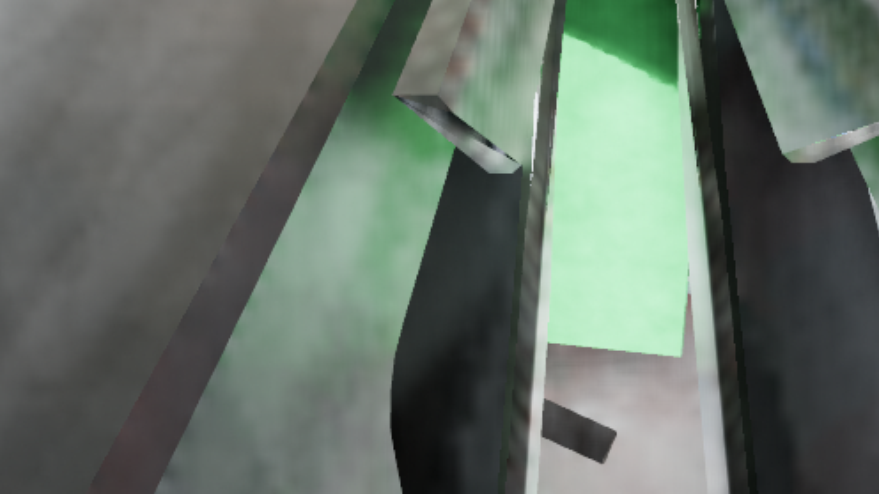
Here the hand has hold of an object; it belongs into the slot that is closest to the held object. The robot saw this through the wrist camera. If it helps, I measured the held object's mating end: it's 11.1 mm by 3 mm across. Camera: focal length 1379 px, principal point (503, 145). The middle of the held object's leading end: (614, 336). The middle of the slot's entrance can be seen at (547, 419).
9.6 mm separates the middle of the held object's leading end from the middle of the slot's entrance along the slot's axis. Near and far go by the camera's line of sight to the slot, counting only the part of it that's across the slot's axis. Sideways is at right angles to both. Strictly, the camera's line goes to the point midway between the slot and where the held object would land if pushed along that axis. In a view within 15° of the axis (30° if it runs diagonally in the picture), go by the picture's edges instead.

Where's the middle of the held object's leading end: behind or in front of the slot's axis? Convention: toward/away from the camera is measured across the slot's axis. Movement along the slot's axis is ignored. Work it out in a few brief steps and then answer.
Leading end at (614, 336), slot at (547, 419)
Gap along the axis ≈ 9.6 mm
Pushed straight in, it lands at (587, 401)
Its miss has a component of 31.9 px away from the viewer
Scale that way ≈ 9.76 px/mm
Offset = 31.9 / 9.76 = 3.3 mm
Answer: behind

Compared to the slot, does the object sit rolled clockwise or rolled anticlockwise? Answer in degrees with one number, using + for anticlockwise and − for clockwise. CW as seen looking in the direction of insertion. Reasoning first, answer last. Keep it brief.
Across its leading end, its midline runs from (547, 330) to (683, 343)
Matched to the slot, that would run from (551, 318) to (680, 355)
So it's rolled about 13° anticlockwise
Answer: +13

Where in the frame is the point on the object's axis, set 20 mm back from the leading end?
(619, 158)

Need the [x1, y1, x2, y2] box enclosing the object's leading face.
[545, 316, 684, 358]

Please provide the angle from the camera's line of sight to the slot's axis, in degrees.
34°

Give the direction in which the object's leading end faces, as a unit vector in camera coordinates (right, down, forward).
[0.04, 0.73, 0.69]

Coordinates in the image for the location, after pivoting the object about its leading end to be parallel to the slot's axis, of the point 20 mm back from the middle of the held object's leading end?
(683, 172)
